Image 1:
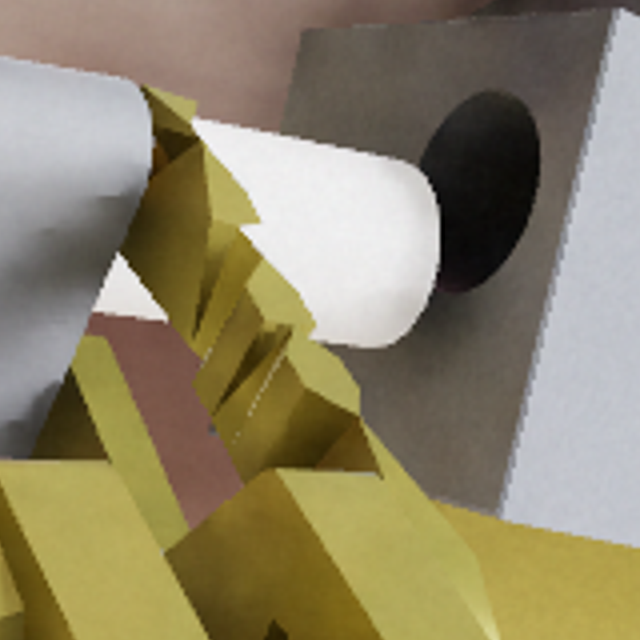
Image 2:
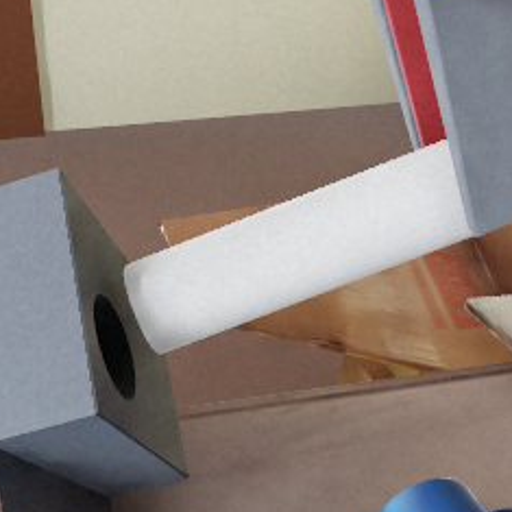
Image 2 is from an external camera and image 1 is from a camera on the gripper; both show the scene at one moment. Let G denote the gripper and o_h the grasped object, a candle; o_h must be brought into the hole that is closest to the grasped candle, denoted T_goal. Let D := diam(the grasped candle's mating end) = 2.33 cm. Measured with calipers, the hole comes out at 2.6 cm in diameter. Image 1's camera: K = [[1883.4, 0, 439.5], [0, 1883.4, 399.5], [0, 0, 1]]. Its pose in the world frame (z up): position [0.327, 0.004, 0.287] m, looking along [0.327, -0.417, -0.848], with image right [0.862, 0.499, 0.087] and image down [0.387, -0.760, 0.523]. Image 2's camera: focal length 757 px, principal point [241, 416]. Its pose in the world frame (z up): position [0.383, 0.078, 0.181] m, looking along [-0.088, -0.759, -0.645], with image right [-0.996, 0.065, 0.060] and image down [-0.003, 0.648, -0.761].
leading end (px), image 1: [388, 255]
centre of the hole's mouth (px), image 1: [471, 191]
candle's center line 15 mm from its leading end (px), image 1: [286, 237]
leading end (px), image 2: [141, 311]
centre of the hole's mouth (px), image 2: [115, 347]
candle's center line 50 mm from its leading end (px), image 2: [332, 237]
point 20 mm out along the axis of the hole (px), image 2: [195, 325]
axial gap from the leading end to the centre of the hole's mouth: 6.5 mm
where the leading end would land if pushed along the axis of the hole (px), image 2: [116, 318]
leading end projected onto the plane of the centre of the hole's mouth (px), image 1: [430, 267]

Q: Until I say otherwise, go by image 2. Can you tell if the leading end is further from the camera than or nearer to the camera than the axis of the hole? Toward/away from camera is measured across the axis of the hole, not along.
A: further

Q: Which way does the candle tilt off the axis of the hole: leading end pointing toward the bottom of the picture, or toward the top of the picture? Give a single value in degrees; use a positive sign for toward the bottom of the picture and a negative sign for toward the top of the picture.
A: 5

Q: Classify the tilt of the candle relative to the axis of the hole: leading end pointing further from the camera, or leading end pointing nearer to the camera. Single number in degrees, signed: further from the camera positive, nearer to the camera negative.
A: -3

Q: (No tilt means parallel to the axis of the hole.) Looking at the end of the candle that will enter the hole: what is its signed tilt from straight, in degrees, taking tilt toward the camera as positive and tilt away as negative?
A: 3°

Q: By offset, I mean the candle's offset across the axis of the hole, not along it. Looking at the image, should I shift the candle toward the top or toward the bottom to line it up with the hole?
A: Shift it toward the bottom of the image.

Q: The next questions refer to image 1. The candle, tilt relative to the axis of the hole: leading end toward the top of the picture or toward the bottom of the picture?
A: up
